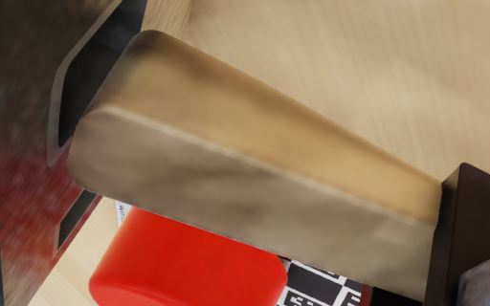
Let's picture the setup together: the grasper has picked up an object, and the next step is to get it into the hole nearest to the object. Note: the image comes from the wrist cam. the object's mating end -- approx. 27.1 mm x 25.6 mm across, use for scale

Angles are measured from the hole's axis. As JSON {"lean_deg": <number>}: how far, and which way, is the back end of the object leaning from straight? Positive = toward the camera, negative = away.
{"lean_deg": -3}
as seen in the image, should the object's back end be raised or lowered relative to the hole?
it should be lowered.
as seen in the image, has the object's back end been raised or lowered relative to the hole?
it's been raised.
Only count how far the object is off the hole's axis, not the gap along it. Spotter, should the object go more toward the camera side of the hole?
Yes
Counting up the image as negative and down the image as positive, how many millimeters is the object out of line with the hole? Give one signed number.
+5.8 mm
